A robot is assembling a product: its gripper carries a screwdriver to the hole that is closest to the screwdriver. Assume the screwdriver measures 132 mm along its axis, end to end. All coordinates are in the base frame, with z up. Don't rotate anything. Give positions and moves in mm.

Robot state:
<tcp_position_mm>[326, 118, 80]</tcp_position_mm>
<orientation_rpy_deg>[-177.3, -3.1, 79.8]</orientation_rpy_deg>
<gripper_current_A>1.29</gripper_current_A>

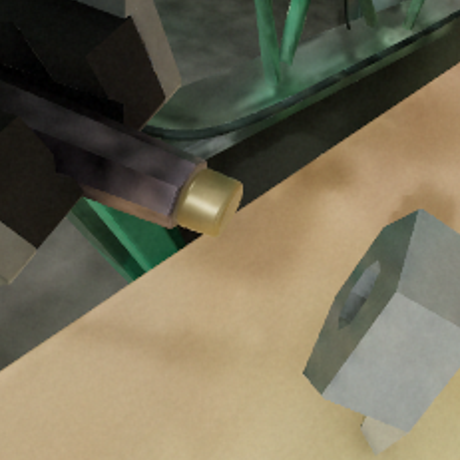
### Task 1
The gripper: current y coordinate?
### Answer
118
